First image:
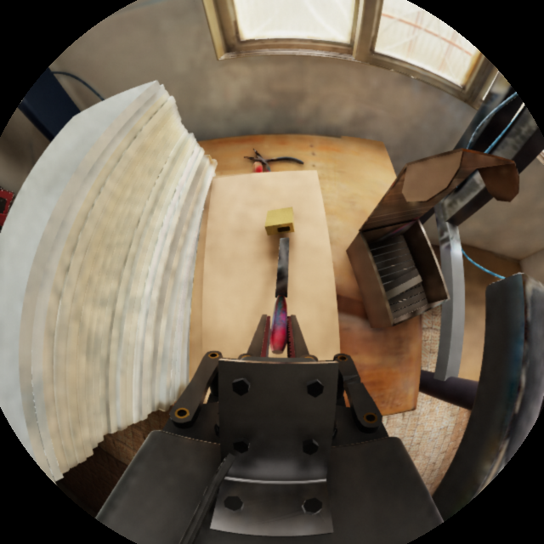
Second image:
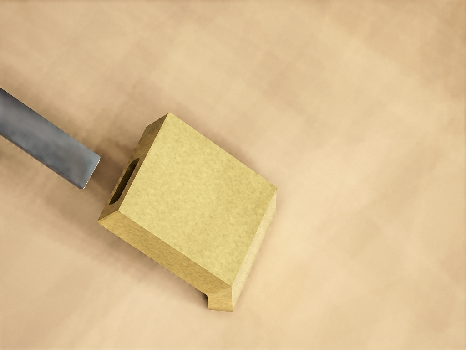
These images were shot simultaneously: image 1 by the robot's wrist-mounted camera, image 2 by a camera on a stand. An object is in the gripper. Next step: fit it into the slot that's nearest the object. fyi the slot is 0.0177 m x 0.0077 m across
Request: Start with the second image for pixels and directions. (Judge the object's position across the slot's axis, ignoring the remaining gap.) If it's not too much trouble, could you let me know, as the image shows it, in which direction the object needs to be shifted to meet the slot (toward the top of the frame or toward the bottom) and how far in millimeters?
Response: Toward the top of the frame, 3.9 mm
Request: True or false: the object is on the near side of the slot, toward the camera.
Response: False
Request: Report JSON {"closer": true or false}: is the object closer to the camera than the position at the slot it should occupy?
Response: {"closer": false}
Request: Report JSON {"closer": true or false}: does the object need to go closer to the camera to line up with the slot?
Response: {"closer": true}
